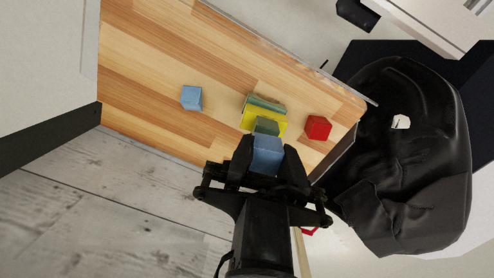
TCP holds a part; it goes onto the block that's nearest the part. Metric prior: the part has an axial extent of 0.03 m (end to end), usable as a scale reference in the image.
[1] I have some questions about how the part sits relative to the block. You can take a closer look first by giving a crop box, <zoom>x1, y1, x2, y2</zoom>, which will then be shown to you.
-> <zoom>210, 90, 310, 190</zoom>
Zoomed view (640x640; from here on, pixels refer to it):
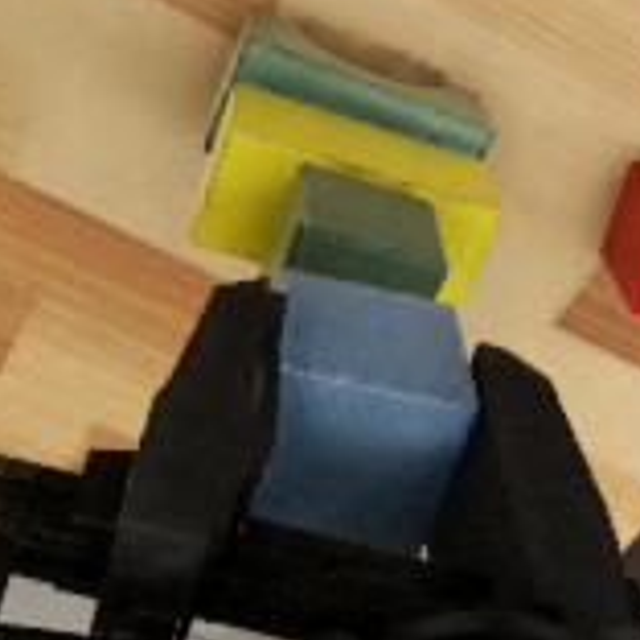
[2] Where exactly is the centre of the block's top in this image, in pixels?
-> [348, 311]
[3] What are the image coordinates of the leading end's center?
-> [347, 359]
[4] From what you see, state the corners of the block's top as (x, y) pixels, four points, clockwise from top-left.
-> [299, 219], [453, 267], [394, 396], [249, 354]
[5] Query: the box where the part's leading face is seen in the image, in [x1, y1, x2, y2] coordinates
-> [243, 264, 457, 446]
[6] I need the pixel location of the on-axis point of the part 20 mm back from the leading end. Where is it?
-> [350, 427]
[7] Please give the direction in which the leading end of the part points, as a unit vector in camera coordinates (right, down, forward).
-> [0.06, -0.48, 0.88]
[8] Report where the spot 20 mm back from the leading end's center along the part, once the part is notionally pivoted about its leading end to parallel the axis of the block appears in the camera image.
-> [351, 428]
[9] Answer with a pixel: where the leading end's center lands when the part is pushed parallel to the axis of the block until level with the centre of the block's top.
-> [342, 292]
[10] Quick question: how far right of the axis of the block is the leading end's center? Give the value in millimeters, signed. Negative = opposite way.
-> -0.8
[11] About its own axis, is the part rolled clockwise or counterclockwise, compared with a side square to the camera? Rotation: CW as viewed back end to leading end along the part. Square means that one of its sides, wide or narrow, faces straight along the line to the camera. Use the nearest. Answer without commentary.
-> clockwise
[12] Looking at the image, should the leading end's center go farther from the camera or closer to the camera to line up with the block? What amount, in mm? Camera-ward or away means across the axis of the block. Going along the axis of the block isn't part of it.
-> 4.2 mm farther
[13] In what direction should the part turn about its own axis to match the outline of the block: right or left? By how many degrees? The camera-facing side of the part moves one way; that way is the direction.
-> 5° right
